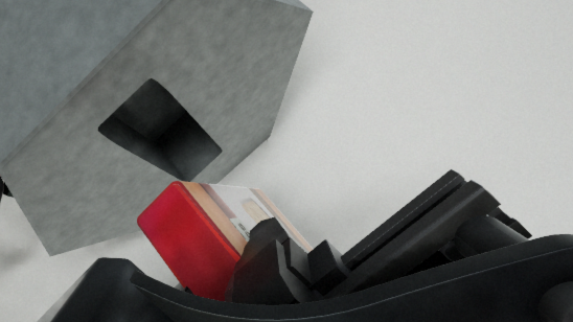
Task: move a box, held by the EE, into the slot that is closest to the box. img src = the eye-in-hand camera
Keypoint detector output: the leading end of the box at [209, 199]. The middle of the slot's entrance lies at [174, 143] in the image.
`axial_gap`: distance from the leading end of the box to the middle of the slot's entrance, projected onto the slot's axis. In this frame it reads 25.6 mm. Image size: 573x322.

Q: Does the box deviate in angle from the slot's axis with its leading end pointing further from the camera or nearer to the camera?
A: nearer
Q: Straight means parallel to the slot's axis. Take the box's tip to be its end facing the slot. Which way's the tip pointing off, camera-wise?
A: Toward the camera.
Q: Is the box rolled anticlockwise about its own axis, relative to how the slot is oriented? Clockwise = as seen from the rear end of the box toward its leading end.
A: yes
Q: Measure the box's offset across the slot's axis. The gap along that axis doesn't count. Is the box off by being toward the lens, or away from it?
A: Toward the lens, 1.4 mm.
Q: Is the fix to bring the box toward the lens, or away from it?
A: Away from the lens, 1.4 mm.
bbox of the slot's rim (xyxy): [93, 74, 224, 184]
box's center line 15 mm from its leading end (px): [237, 234]
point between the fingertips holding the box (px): [248, 274]
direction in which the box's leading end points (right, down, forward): [-0.59, -0.73, 0.34]
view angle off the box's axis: 74 degrees
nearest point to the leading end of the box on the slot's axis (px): [217, 194]
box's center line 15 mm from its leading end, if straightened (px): [237, 233]
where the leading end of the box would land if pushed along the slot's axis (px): [166, 147]
